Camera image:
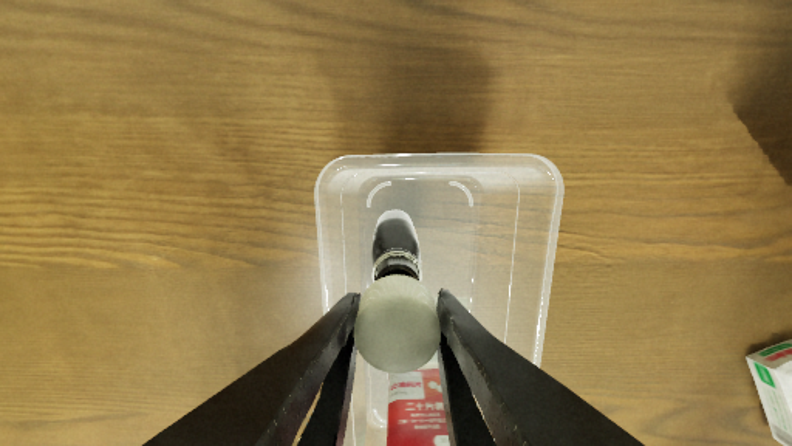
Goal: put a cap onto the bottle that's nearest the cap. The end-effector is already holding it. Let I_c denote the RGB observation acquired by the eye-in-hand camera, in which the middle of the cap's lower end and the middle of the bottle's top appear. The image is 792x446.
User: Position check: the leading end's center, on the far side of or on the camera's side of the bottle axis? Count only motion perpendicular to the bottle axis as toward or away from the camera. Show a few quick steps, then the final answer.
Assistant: Leading end at (397, 310), bottle at (397, 285)
Gap along the axis ≈ 33.0 mm
Pushed straight on, it lands at (396, 274)
Its miss has a component of 11.5 px towards the camera
Scale that way ≈ 1.76 px/mm
Offset = 11.5 / 1.76 = 6.5 mm
Answer: Camera's side
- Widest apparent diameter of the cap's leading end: 76 px
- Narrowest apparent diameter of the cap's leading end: 69 px
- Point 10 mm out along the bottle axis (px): (397, 295)
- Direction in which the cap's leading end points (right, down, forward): [0.01, -0.19, 0.98]
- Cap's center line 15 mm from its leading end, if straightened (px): (397, 336)
